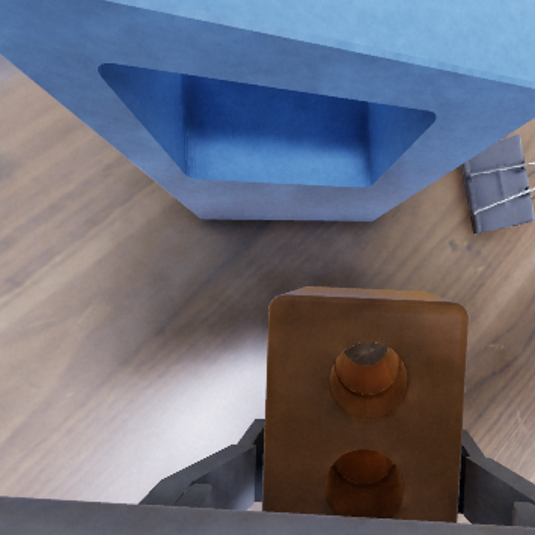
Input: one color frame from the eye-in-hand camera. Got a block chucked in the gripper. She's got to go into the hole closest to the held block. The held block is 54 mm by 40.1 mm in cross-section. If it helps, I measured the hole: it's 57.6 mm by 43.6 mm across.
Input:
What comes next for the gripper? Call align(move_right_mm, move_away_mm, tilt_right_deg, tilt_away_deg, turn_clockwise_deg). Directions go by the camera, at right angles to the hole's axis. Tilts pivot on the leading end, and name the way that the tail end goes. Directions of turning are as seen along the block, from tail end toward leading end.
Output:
align(-19.6, -21.0, 5, -2, 18)
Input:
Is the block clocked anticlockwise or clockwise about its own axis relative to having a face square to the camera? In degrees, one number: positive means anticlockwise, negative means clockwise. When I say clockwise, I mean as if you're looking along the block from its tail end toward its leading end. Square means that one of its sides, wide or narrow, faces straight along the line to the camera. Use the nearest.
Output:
-2.0
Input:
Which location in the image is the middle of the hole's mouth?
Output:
[291, 152]
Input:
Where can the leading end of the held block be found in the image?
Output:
[366, 292]
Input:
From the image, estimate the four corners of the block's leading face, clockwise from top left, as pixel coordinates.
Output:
[270, 294], [302, 285], [428, 291], [469, 303]
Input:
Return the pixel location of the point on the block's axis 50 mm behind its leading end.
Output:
[360, 438]
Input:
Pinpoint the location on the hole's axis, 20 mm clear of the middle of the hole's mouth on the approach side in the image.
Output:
[295, 232]
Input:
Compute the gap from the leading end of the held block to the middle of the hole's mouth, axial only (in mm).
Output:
37.4 mm
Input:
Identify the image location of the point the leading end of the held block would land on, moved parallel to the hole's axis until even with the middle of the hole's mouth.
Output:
[361, 181]
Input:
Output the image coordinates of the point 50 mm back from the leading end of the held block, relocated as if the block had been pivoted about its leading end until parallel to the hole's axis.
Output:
[374, 441]
